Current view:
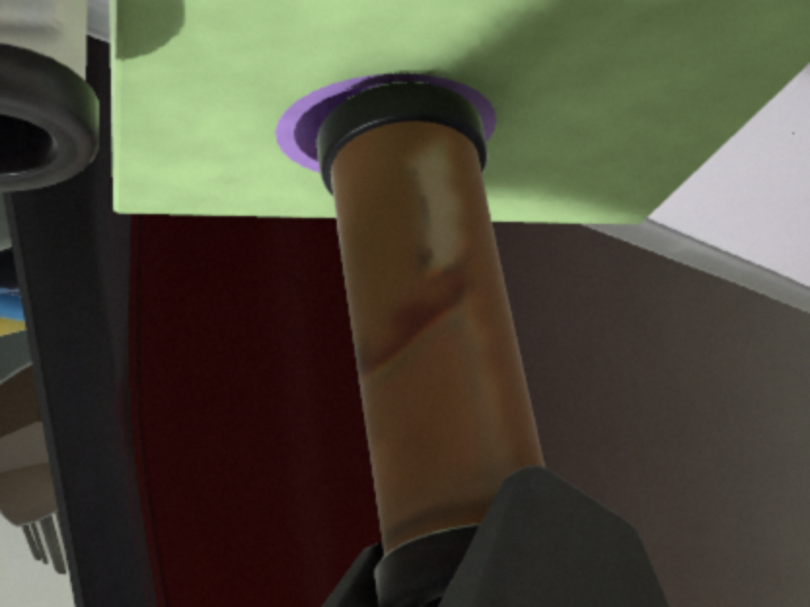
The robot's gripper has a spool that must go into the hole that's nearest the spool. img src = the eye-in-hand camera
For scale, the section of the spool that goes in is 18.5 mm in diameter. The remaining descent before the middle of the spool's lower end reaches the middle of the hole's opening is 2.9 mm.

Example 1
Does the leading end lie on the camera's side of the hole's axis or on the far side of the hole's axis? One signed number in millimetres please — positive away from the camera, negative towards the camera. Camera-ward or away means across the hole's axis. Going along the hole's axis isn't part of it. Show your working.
Leading end at (399, 135), hole at (386, 131)
Gap along the axis ≈ 2.9 mm
Pushed straight in, it lands at (397, 112)
Its miss has a component of 18.0 px towards the camera
Scale that way ≈ 4.22 px/mm
Offset = 18.0 / 4.22 = 4.3 mm
Answer: -4.3

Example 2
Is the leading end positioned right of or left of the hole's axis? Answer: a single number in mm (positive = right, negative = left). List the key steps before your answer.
Leading end at (399, 135), hole at (386, 131)
Gap along the axis ≈ 2.9 mm
Pushed straight in, it lands at (397, 112)
Its miss has a component of 12.6 px right
Scale that way ≈ 8.81 px/mm
Offset = 12.6 / 8.81 = 1.4 mm
Answer: 1.4

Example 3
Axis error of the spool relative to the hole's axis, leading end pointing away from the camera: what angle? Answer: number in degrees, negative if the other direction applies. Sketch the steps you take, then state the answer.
If it were straight, the spool would be seen about 63° from end-on
It's seen about 51° from end-on
Its tail end leans 63 - 51 = 12° towards the camera, so its leading end points away from the camera
Answer: 12

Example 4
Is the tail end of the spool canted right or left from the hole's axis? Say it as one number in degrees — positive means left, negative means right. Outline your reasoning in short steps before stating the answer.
Leading end at (399, 135)
30 mm back along its center line: (432, 373)
If it were straight, that would be at (423, 395)
The difference has a component of 9.7 px right
At about 9.84 px/mm, that's 9.7 / 9.84 = 1.0 mm
Its tail end leans asin(1.0 / 30) = 2° that way, so its leading end points left
Answer: -2

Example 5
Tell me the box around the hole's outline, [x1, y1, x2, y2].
[294, 83, 477, 172]

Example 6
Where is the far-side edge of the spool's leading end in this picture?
(404, 185)

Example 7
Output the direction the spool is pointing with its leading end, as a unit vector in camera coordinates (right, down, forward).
[-0.12, -0.88, 0.46]

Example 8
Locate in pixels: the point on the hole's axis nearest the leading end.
(388, 153)
